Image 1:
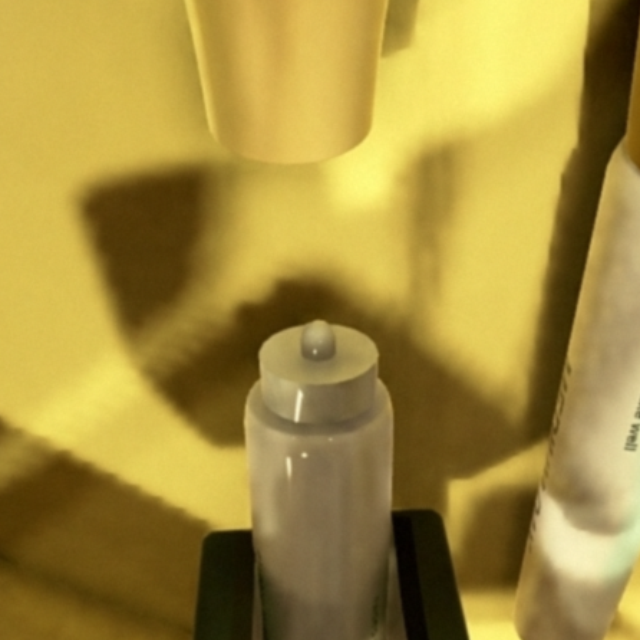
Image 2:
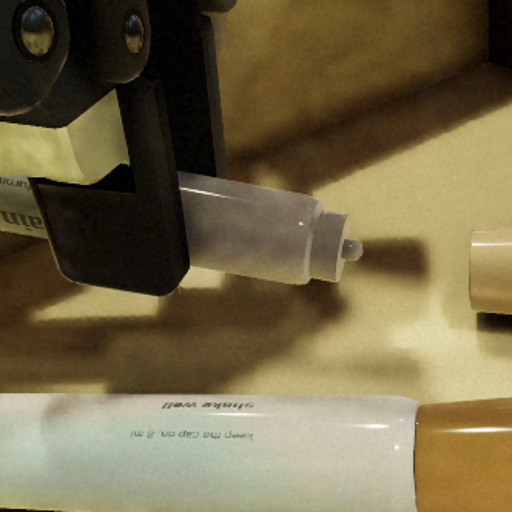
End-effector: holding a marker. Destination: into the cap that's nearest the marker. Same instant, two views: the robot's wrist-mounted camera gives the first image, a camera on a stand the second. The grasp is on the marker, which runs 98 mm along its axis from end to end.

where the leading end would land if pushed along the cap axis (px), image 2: [470, 252]
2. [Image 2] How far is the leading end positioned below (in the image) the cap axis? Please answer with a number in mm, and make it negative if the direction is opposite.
-3.2
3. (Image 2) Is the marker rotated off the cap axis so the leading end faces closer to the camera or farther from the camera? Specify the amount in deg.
8 degrees farther
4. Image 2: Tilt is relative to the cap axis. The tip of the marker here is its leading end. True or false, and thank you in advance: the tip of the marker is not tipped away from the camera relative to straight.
False
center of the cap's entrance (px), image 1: [291, 121]
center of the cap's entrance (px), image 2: [471, 270]
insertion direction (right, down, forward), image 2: [0.97, 0.01, -0.24]
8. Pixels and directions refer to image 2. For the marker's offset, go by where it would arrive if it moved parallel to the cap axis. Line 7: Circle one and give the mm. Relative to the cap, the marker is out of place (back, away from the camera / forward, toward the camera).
Forward, toward the camera, 4.8 mm
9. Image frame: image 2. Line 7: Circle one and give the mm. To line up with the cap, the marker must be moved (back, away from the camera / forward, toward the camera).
Back, away from the camera, 4.8 mm
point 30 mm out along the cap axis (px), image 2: [311, 269]
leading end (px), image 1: [317, 322]
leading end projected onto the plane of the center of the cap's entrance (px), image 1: [315, 154]
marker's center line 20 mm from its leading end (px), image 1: [321, 476]
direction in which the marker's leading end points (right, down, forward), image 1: [-0.01, -0.81, -0.58]
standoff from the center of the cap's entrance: 18.8 mm
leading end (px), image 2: [362, 251]
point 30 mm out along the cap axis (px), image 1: [299, 365]
